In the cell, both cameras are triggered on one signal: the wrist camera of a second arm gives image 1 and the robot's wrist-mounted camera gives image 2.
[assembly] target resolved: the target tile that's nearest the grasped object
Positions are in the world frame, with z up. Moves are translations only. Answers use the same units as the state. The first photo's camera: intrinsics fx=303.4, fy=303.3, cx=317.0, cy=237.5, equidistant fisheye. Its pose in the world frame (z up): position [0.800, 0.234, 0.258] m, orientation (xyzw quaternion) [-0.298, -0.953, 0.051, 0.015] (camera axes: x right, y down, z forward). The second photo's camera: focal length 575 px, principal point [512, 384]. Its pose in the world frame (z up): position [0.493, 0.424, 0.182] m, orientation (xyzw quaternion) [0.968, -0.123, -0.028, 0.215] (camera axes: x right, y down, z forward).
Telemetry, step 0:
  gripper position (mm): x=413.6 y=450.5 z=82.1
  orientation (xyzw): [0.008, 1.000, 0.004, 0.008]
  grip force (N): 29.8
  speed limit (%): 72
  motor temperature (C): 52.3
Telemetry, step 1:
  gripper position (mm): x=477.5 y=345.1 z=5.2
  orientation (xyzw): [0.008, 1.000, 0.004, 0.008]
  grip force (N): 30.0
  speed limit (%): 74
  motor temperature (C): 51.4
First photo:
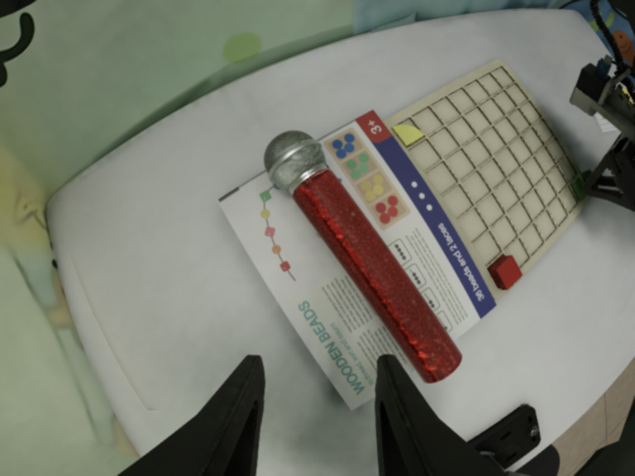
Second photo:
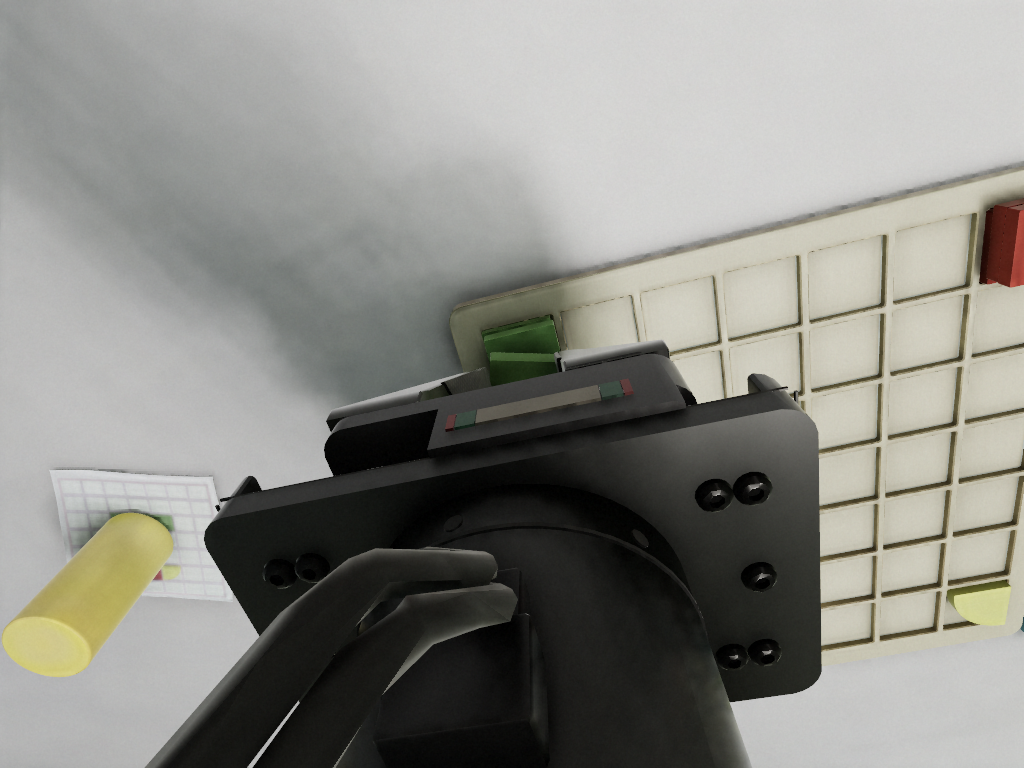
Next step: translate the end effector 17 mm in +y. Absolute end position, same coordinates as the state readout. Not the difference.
x=477.5 y=362.1 z=5.2
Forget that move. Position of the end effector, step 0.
x=413.6 y=450.5 z=82.1
